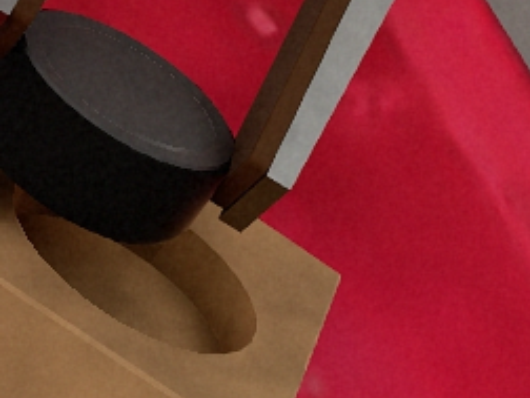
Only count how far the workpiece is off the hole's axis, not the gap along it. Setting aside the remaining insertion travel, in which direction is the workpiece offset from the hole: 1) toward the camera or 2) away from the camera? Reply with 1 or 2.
2
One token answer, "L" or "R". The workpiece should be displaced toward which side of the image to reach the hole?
R
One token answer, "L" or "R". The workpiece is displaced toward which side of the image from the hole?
L
